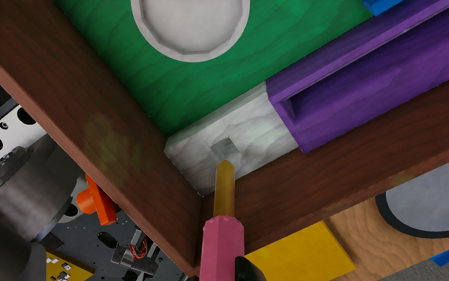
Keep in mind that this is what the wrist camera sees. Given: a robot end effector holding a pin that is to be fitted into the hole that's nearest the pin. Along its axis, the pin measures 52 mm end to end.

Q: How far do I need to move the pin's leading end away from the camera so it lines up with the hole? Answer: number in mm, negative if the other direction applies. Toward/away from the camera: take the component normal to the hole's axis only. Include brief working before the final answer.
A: Leading end at (225, 163), hole at (226, 150)
Gap along the axis ≈ 8.9 mm
Pushed straight in, it lands at (226, 149)
Its miss has a component of 0.8 px toward the camera
Scale that way ≈ 2.35 px/mm
Offset = 0.8 / 2.35 = 0.3 mm
Final answer: 0.3
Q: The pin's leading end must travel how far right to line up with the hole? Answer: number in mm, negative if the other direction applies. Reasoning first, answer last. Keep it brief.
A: Leading end at (225, 163), hole at (226, 150)
Gap along the axis ≈ 8.9 mm
Pushed straight in, it lands at (226, 149)
Its miss has a component of 0.2 px left
Scale that way ≈ 2.74 px/mm
Offset = 0.2 / 2.74 = 0.1 mm
Final answer: 0.1
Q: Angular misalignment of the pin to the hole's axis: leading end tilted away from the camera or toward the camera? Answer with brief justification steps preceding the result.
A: If it were straight, the pin would be seen about 33° from end-on
It's seen about 40° from end-on
Its tail end leans 40 - 33 = 7° away from the camera, so its leading end points toward the camera
Final answer: toward
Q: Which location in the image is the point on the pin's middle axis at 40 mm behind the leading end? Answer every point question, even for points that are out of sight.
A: (222, 259)
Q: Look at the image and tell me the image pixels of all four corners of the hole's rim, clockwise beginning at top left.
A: (210, 147), (229, 136), (242, 153), (223, 163)
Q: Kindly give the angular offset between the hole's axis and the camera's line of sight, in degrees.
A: 31°
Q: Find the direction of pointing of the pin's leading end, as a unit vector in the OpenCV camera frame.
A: [0.02, -0.60, 0.80]
